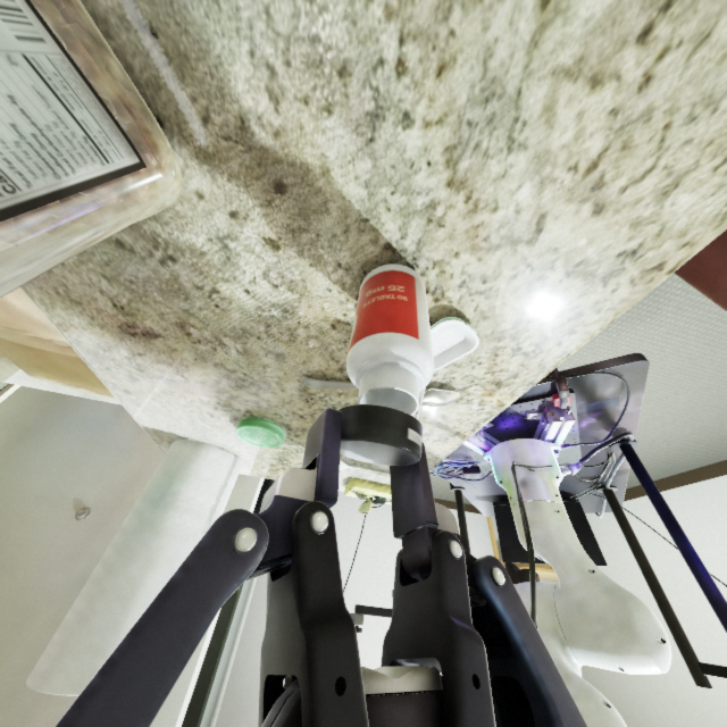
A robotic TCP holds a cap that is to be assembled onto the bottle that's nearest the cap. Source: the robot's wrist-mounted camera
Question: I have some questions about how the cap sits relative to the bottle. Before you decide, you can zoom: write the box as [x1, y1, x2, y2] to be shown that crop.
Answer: [330, 290, 500, 460]
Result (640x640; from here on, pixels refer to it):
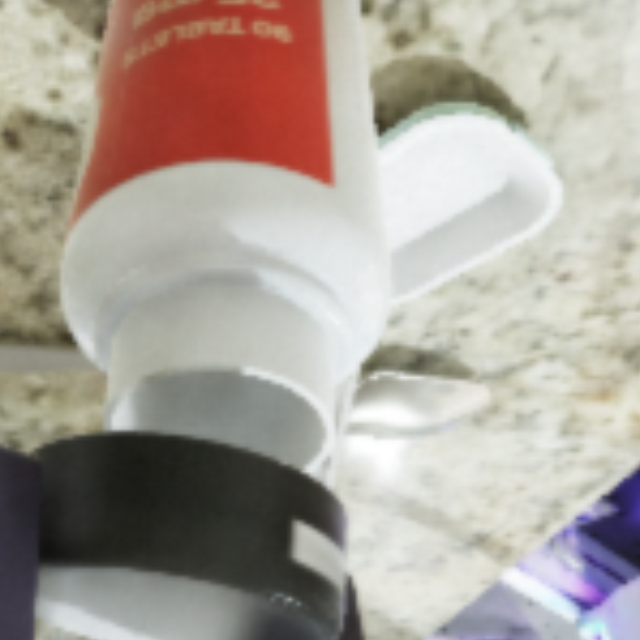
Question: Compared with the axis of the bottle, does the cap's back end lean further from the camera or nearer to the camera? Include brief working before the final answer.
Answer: Leading end at (179, 499)
10 mm back along its center line: (167, 580)
If it were straight, that would be at (174, 576)
The difference has a component of 6.3 px further from the camera
At about 3.84 px/mm, that's 6.3 / 3.84 = 1.6 mm
Its back end leans asin(1.6 / 10) = 9° that way, so its leading end points nearer to the camera
Answer: Further
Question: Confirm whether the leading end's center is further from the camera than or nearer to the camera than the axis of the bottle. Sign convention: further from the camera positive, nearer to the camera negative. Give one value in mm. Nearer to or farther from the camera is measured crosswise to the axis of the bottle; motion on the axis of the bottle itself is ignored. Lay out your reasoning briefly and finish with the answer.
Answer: Leading end at (179, 499), bottle at (217, 434)
Gap along the axis ≈ 14.9 mm
Pushed straight on, it lands at (185, 399)
Its miss has a component of 32.9 px nearer to the camera
Scale that way ≈ 4.21 px/mm
Offset = 32.9 / 4.21 = 7.8 mm
Answer: -7.8
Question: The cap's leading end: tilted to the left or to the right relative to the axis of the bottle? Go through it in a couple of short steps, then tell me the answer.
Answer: Leading end at (179, 499)
10 mm back along its center line: (167, 580)
If it were straight, that would be at (174, 576)
The difference has a component of 6.5 px to the left
At about 8.69 px/mm, that's 6.5 / 8.69 = 0.7 mm
Its back end leans asin(0.7 / 10) = 4° that way, so its leading end points to the right
Answer: Right
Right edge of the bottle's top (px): (336, 441)
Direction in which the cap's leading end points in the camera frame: [0.16, -0.83, 0.53]
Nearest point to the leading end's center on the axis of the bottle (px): (214, 532)
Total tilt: 10 degrees
